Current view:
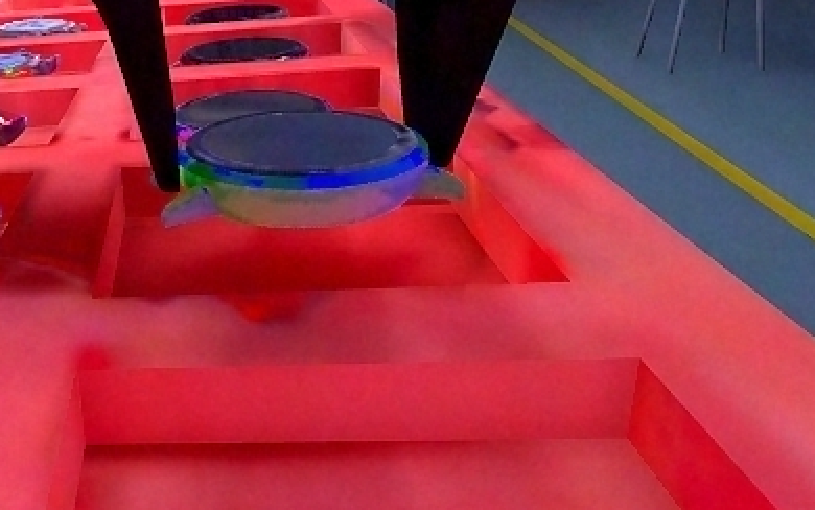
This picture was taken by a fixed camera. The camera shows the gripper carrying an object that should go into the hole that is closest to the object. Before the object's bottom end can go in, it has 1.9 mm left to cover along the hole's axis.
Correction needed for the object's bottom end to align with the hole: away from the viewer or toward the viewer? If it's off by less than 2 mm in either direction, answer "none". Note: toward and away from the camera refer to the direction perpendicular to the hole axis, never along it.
Toward
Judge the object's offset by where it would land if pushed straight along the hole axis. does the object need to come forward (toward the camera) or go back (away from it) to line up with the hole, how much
forward, 3.3 mm
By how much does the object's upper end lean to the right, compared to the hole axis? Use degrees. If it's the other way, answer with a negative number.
-0.1
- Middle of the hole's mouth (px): (299, 213)
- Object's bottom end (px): (298, 196)
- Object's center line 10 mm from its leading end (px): (297, 142)
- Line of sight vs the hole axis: 67.6 degrees
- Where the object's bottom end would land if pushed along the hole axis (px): (298, 206)
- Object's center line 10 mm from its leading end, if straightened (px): (298, 143)
